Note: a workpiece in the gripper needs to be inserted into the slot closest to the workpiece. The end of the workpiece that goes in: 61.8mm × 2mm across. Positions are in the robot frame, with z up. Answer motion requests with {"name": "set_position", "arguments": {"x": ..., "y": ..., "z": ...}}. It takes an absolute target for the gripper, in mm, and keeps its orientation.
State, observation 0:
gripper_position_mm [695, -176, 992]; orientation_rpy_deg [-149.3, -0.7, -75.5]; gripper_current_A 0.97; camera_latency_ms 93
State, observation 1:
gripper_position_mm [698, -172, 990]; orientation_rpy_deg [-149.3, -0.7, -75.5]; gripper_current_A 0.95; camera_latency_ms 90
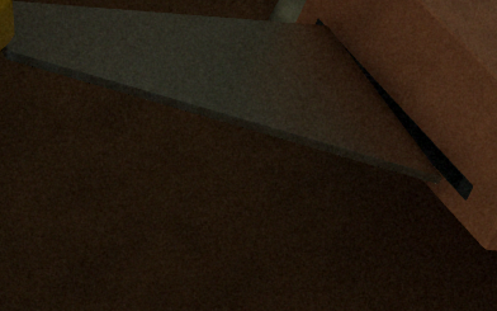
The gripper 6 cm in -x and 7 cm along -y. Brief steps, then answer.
Now at [698, -172, 990]
Move by [-60, -70, 0]
x: 698 - 60 = 638
y: -172 - 70 = -242
z: 990 + 0 = 990
=> {"name": "set_position", "arguments": {"x": 638, "y": -242, "z": 990}}

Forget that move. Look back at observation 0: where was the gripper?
[695, -176, 992]

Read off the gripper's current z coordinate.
990 mm
